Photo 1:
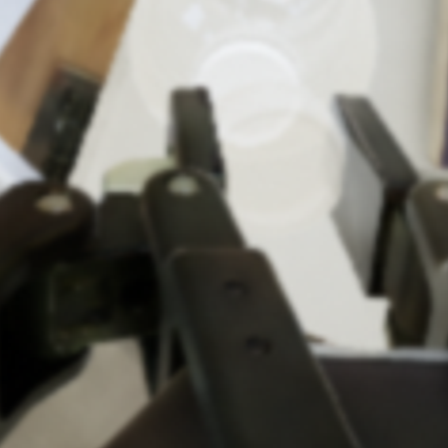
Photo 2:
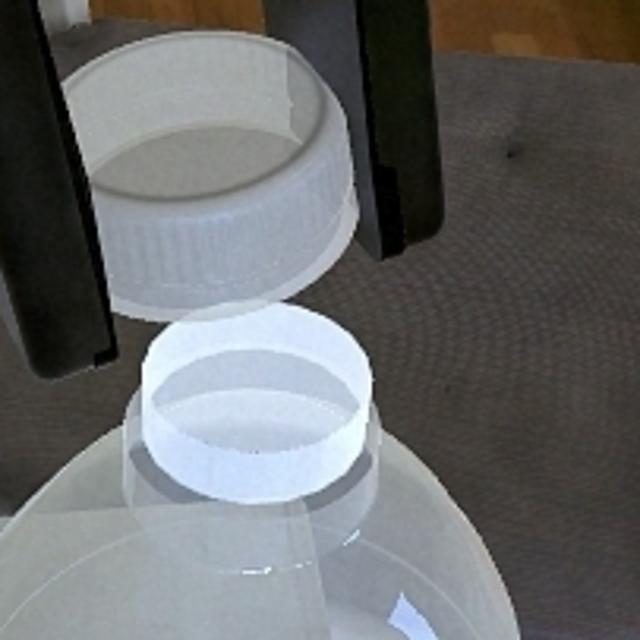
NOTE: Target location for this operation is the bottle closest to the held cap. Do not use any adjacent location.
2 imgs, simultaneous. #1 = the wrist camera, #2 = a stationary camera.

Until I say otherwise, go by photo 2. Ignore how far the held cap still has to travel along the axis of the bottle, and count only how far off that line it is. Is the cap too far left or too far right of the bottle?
left

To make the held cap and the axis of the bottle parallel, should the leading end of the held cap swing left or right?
left

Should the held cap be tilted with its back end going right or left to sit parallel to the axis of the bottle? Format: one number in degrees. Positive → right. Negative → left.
8.2

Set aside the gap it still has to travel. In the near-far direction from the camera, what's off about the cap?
It's too far from the camera.

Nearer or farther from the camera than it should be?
farther

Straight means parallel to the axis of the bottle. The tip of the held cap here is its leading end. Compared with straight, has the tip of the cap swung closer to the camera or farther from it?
farther

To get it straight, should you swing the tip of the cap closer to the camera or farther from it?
closer
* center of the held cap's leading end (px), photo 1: (265, 148)
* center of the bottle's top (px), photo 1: (246, 99)
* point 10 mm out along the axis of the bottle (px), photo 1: (244, 115)
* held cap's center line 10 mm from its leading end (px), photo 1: (274, 169)
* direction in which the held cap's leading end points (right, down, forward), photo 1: [0.01, -0.29, 0.96]
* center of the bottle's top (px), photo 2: (258, 371)
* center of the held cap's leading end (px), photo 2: (204, 214)
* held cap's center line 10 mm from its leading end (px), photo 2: (190, 125)
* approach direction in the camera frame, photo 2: [-0.11, 0.83, 0.55]
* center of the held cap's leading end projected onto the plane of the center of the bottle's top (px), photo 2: (199, 359)
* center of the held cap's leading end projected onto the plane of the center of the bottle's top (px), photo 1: (266, 117)
